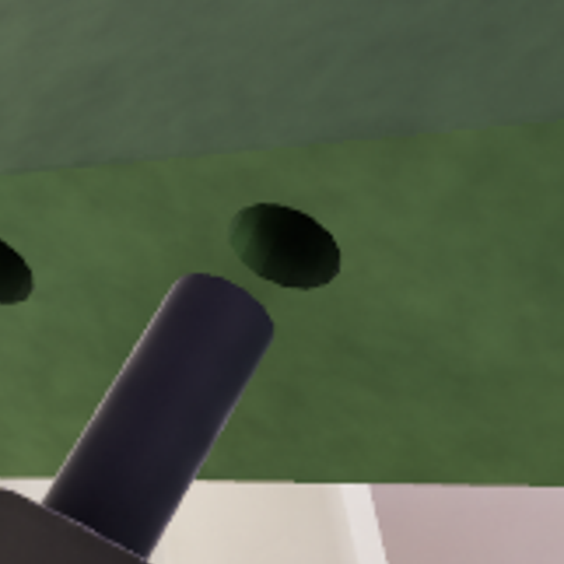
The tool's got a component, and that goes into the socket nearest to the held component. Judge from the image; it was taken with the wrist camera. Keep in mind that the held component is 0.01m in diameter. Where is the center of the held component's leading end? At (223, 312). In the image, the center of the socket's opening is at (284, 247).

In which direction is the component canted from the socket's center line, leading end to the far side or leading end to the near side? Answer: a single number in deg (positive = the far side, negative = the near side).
-5
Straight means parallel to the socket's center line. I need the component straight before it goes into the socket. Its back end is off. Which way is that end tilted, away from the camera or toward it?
Away from the camera.
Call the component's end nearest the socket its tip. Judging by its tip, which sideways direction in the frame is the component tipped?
Right
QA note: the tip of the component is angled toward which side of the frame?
Right
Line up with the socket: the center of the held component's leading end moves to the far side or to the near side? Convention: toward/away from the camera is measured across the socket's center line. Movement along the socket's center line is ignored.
Far side
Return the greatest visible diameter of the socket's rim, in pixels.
118
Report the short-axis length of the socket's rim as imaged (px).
76
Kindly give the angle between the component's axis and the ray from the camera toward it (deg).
58
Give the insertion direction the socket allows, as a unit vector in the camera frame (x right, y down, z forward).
[0.35, -0.73, 0.58]
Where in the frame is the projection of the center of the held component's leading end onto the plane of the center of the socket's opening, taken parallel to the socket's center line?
(287, 180)
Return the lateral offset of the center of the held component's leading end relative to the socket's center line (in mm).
9.3
